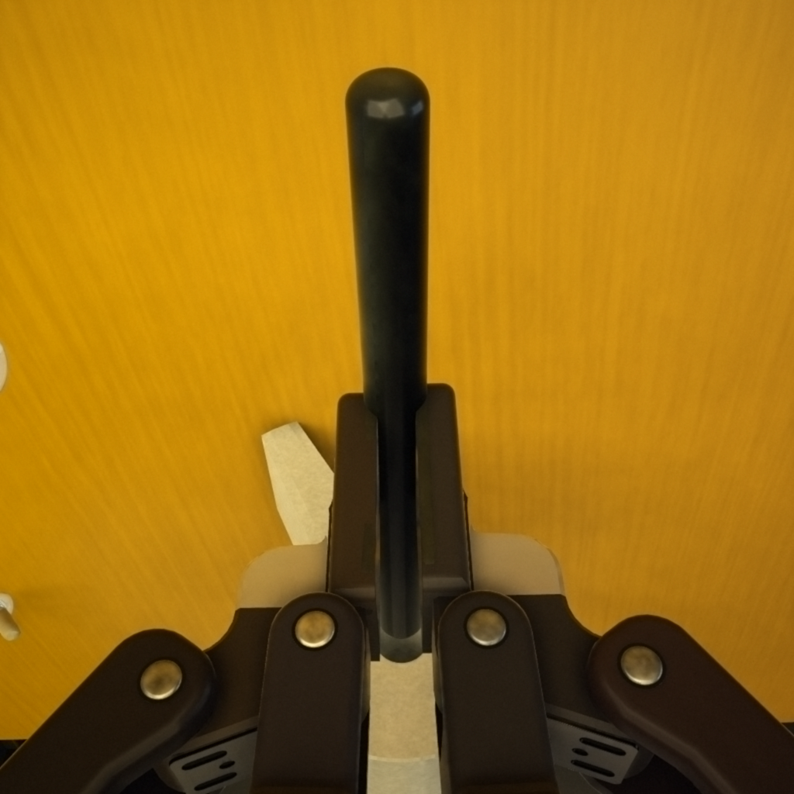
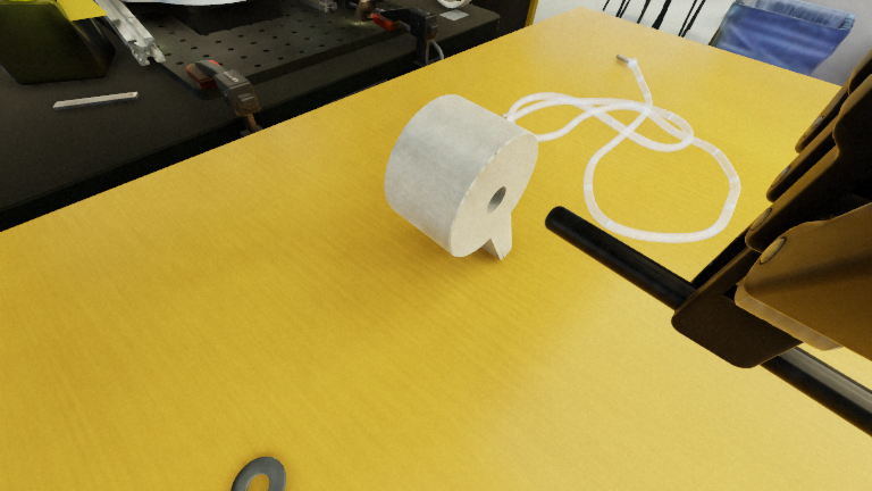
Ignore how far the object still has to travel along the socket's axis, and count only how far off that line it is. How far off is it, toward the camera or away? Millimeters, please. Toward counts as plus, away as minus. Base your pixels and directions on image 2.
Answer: +6.1 mm
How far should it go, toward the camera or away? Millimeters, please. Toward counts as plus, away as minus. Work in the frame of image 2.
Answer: -6.1 mm
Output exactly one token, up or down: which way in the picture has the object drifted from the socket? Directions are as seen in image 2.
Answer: up
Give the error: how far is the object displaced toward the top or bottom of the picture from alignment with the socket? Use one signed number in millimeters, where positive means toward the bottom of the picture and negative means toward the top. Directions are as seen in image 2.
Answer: -6.0 mm
